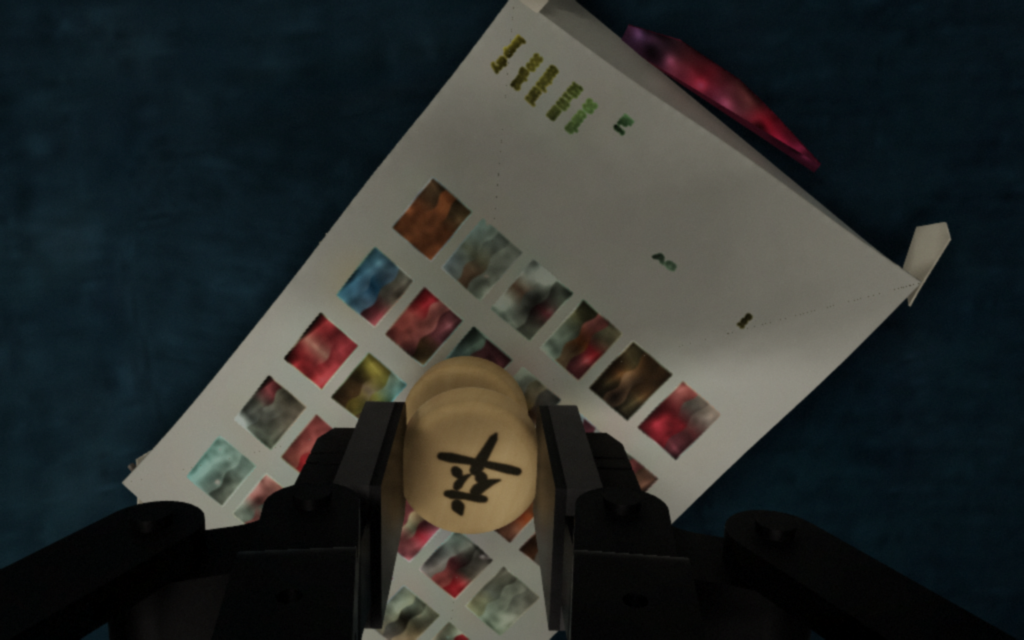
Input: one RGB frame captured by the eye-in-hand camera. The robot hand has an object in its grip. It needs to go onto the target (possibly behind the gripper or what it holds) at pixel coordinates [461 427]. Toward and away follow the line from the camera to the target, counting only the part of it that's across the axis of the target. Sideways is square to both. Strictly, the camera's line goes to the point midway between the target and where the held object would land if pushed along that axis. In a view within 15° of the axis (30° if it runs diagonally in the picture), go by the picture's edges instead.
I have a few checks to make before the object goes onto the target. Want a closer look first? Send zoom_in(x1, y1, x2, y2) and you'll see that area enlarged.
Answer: zoom_in(350, 280, 660, 590)
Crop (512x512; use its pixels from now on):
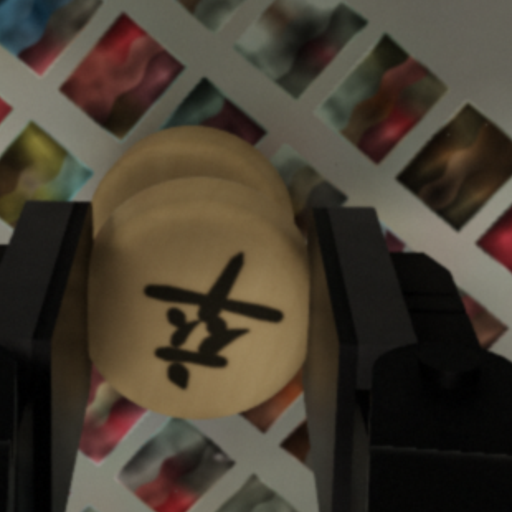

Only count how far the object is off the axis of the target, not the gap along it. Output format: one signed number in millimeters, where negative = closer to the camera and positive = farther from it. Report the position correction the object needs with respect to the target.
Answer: 3.9

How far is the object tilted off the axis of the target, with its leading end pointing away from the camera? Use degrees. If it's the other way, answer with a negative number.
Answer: 0

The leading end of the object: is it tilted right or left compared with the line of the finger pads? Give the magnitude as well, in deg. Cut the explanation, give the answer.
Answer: 0 degrees

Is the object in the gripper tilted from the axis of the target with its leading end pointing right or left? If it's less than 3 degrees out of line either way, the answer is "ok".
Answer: left

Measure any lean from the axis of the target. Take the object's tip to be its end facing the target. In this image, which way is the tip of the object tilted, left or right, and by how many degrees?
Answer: Left, 11 degrees
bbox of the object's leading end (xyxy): [85, 172, 312, 378]
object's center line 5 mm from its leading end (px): (199, 298)
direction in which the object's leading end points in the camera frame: [-0.03, -0.31, 0.95]
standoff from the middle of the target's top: 1.59 cm
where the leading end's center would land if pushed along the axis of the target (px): (223, 231)
